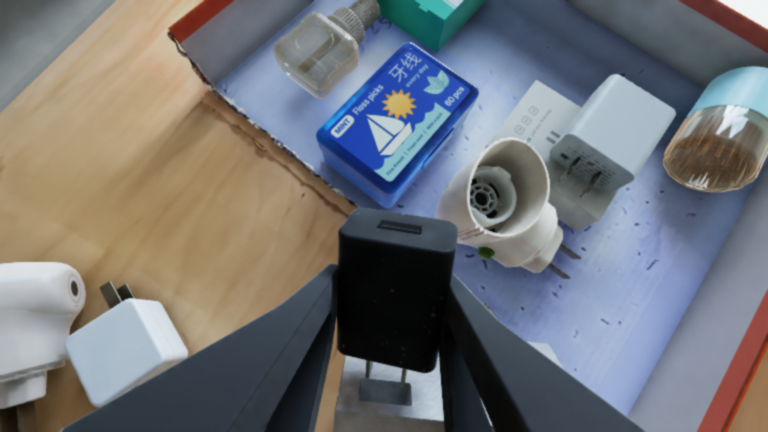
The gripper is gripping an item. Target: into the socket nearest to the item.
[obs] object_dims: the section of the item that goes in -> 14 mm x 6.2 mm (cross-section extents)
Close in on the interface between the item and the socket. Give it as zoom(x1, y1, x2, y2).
zoom(300, 232, 500, 432)
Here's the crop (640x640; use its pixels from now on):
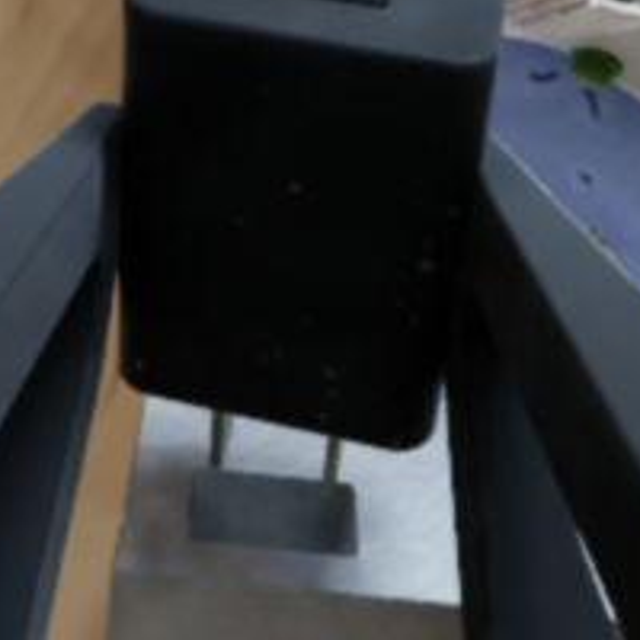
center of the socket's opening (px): [273, 510]
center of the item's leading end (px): [275, 461]
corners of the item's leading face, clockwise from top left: [222, 426], [342, 453], [332, 499], [207, 469]
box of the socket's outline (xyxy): [184, 467, 359, 557]
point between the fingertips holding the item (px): [288, 164]
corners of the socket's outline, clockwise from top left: [193, 467], [354, 483], [359, 557], [184, 540]
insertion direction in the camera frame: [-0.10, 0.95, 0.31]
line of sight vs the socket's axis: 47°
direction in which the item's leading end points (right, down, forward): [-0.07, 0.90, 0.42]
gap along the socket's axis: 2.2 mm
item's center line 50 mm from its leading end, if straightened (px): [328, 46]
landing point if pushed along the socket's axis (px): [273, 477]
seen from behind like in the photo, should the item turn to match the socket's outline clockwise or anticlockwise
anticlockwise
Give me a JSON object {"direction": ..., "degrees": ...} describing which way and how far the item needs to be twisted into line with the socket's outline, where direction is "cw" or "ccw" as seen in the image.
{"direction": "ccw", "degrees": 11}
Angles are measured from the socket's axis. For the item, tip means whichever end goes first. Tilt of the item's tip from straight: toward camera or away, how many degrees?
Away, 7°
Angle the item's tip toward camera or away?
toward
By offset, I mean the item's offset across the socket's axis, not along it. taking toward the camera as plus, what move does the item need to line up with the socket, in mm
+4.8 mm
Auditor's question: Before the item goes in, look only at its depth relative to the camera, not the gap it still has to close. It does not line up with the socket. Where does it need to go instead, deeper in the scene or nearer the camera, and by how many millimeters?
Nearer the camera, 4.8 mm
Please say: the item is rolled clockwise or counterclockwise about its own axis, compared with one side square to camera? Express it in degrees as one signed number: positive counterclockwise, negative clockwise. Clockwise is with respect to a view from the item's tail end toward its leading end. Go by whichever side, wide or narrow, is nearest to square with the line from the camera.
-8
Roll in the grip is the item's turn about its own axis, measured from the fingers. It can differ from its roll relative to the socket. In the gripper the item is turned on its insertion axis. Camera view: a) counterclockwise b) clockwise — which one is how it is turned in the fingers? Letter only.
b
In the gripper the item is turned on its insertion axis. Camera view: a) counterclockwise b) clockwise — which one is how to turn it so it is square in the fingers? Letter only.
a
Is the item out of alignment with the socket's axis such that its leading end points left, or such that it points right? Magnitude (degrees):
right, 1°
